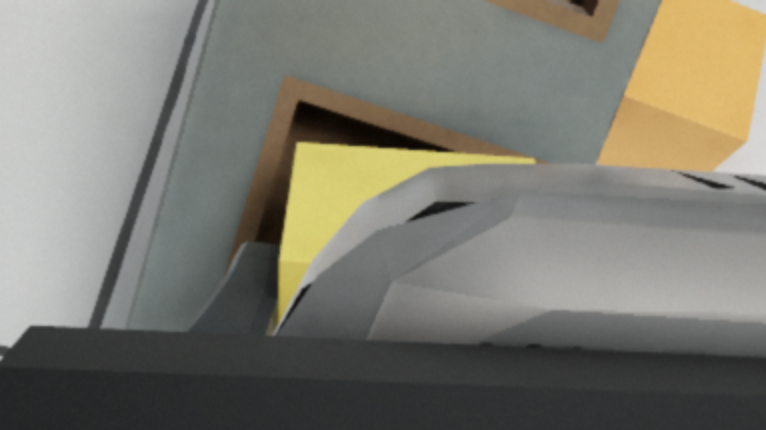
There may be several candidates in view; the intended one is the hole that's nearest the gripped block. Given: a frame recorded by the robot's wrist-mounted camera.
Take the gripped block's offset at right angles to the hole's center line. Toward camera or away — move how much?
3.7 mm away from the camera.
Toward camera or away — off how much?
3.7 mm toward the camera.
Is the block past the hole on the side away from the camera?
No
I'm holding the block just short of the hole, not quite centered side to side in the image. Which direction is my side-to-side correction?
Leftward.
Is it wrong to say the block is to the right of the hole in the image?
No
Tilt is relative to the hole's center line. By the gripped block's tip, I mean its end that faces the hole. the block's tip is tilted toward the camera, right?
yes
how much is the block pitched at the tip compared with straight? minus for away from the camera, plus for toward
+8°
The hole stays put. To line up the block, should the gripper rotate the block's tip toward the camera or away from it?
Rotate the tip 8° away from the camera.
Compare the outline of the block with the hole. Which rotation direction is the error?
Counterclockwise
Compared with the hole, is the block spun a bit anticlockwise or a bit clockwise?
anticlockwise
